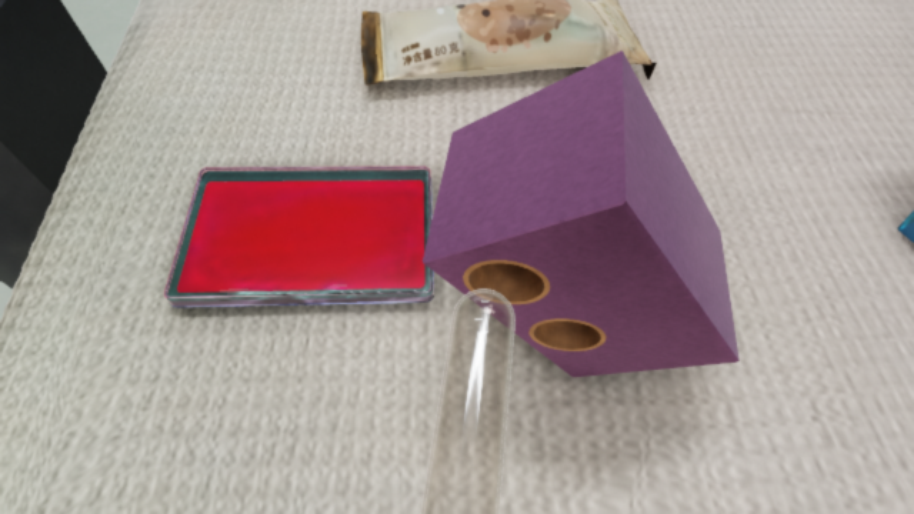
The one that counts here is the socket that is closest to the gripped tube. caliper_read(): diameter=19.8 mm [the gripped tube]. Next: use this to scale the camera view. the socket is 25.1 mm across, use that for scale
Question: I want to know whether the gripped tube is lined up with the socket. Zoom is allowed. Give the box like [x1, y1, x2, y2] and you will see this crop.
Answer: [290, 114, 690, 514]
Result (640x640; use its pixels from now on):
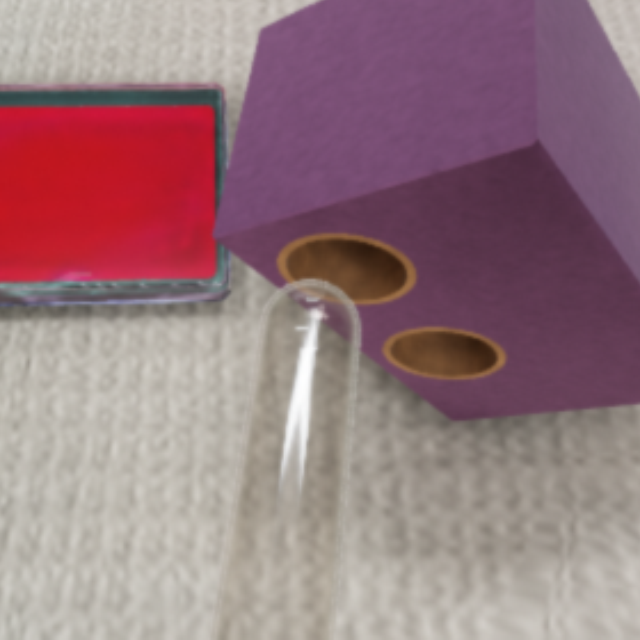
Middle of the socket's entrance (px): (345, 271)
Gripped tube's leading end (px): (315, 286)
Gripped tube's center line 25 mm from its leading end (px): (300, 403)
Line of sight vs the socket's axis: 60.2°
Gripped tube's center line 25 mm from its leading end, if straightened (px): (298, 403)
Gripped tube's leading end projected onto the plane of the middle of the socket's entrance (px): (318, 263)
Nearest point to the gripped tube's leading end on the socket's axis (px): (343, 294)
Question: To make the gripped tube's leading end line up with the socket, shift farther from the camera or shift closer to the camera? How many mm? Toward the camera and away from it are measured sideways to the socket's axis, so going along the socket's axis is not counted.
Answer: 2 mm farther
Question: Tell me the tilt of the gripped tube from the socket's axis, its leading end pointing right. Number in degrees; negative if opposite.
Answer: -1.1
